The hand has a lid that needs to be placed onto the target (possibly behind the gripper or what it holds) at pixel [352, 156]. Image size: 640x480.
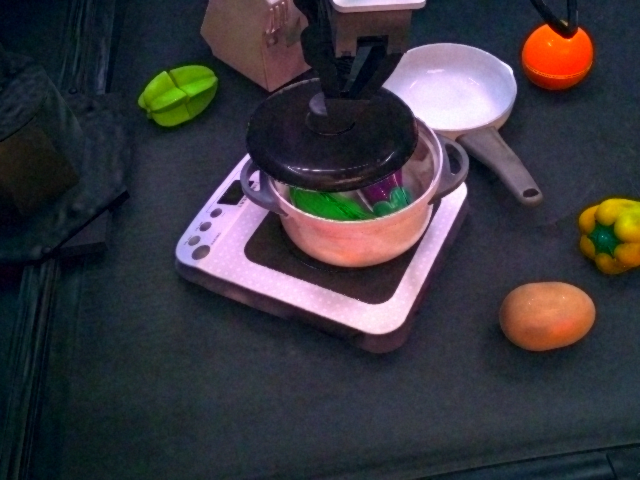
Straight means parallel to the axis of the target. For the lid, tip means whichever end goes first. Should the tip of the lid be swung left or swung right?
It should be swung right.
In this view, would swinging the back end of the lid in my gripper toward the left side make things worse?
No
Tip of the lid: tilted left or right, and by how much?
Left by 2°
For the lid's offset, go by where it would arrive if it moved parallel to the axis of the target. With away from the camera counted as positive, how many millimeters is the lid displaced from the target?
20.6 mm
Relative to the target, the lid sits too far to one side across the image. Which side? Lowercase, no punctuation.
left
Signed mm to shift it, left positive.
-13.0 mm
